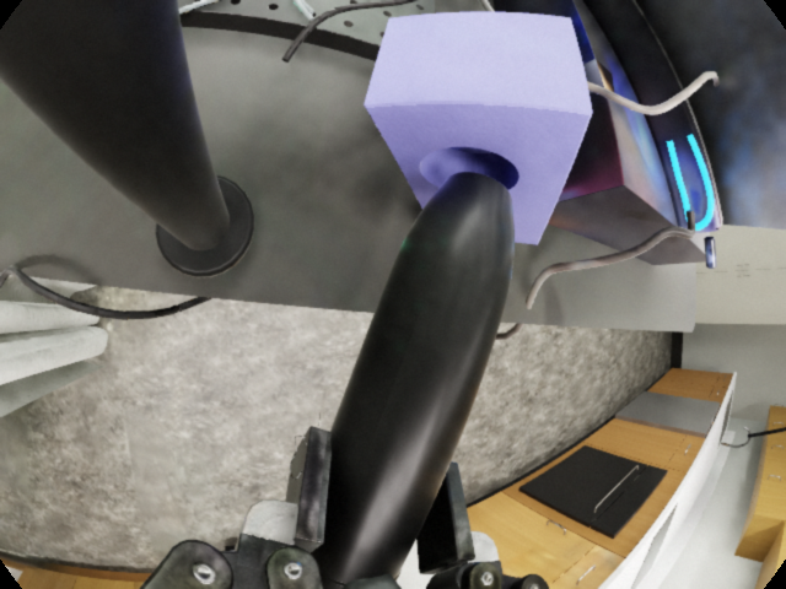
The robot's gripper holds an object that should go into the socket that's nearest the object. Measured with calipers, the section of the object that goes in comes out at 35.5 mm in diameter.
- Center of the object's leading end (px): [478, 190]
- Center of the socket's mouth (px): [469, 174]
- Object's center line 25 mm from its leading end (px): [460, 251]
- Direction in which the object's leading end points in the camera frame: [0.34, -0.92, 0.16]
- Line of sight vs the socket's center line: 62 deg
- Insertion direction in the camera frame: [0.16, -0.98, 0.10]
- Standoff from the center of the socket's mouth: 0.79 cm
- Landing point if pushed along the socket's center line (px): [480, 171]
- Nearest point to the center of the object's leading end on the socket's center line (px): [467, 192]

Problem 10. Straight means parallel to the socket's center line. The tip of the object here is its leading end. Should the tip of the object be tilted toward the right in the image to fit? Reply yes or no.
no

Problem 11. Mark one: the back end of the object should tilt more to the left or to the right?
right

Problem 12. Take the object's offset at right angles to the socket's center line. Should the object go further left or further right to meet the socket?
left

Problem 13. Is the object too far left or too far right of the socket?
right

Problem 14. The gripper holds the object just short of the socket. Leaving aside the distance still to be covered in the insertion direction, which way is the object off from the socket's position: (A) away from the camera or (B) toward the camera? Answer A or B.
B

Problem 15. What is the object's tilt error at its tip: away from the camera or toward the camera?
The tip is off by 6° away from the camera.
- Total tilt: 12 deg
